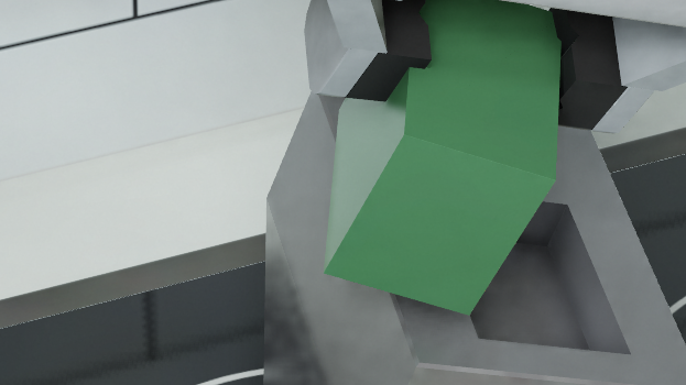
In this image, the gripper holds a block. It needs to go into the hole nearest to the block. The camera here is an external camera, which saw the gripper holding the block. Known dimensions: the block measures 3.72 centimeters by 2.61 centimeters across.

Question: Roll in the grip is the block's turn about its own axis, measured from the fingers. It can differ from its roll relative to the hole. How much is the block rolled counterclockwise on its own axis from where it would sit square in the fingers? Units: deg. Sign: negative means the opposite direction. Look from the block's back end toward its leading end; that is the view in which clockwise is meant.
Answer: -12
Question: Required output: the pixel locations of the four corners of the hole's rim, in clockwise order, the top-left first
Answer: (420, 186), (567, 204), (631, 354), (478, 338)
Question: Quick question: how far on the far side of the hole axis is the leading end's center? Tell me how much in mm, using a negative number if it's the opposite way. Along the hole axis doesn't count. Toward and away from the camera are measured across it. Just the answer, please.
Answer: -15
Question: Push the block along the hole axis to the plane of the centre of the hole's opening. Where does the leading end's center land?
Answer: (382, 256)
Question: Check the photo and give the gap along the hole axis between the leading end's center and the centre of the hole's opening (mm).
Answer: 10 mm
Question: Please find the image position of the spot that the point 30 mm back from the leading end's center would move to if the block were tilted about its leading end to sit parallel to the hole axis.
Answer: (464, 74)
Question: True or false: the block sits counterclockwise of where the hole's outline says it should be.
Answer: False.
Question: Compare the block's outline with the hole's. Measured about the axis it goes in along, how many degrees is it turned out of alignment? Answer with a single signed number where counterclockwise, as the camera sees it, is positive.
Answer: -14 degrees
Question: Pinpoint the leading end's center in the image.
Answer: (403, 211)
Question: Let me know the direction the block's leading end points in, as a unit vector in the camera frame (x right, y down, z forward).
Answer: [-0.37, 0.60, 0.71]
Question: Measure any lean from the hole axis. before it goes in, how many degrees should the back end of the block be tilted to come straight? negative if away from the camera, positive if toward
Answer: -12°
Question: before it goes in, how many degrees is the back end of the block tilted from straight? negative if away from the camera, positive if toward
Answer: +12°
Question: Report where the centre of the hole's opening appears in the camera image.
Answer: (524, 269)
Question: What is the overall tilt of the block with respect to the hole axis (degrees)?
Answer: 13 degrees
